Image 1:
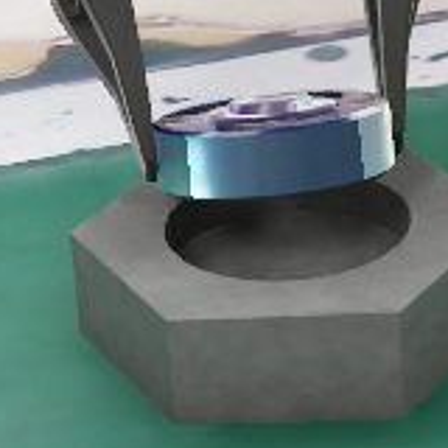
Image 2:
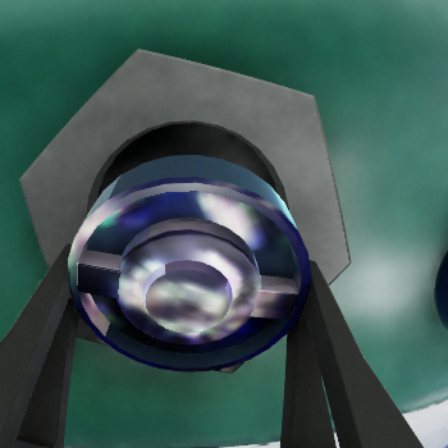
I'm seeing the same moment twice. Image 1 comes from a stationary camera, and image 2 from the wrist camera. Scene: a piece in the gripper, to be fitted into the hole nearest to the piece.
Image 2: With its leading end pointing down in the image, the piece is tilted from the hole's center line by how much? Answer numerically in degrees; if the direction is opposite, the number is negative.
-16

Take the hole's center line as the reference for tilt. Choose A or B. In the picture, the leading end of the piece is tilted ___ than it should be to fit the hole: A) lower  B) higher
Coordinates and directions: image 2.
B

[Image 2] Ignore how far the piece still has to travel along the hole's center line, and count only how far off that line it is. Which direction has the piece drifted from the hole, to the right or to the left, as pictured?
It has drifted to the right.

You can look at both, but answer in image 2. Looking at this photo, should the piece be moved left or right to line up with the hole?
It should be moved left.

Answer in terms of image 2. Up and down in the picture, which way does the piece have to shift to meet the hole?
Up

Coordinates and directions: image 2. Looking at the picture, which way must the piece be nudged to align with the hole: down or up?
Up
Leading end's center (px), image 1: (276, 178)
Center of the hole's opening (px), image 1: (287, 222)
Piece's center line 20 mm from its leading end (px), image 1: (269, 107)
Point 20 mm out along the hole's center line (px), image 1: (283, 157)
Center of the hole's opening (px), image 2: (187, 225)
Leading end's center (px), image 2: (189, 256)
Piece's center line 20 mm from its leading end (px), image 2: (188, 297)
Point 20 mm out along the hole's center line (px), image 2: (186, 241)
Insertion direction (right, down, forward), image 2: [-0.02, -0.08, 1.00]
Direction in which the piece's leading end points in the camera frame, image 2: [0.00, -0.36, 0.93]
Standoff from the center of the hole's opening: 10.3 mm
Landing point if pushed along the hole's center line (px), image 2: (190, 247)
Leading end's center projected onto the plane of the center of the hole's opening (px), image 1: (278, 212)
